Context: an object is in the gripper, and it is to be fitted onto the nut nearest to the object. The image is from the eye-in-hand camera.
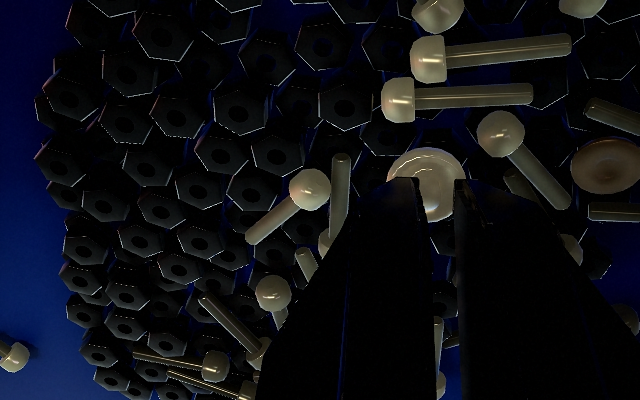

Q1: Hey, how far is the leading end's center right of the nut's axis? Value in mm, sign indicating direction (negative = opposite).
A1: -2

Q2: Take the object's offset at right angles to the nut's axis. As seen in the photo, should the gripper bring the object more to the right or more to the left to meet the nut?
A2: It should bring it more to the right.

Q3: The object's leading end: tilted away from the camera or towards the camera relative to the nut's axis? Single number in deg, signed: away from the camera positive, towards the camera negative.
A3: 14.4

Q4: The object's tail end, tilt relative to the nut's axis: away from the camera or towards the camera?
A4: towards

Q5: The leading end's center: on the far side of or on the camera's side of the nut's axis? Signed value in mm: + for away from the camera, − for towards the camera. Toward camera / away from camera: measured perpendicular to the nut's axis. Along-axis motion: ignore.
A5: 1

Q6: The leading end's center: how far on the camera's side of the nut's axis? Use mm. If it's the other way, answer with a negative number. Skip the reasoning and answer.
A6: -1

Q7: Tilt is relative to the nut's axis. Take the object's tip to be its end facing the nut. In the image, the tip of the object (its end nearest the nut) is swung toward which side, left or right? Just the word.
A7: left

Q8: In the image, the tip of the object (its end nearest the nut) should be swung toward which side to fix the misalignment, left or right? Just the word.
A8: right

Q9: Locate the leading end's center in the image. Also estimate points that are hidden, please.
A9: (425, 183)

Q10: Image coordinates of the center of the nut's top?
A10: (439, 160)

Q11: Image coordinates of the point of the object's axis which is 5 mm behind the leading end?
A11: (427, 198)

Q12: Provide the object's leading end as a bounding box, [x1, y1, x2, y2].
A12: [386, 146, 465, 217]

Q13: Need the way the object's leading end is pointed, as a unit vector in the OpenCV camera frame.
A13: [0.06, -0.46, 0.89]

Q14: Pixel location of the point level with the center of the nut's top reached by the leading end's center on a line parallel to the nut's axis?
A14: (426, 163)
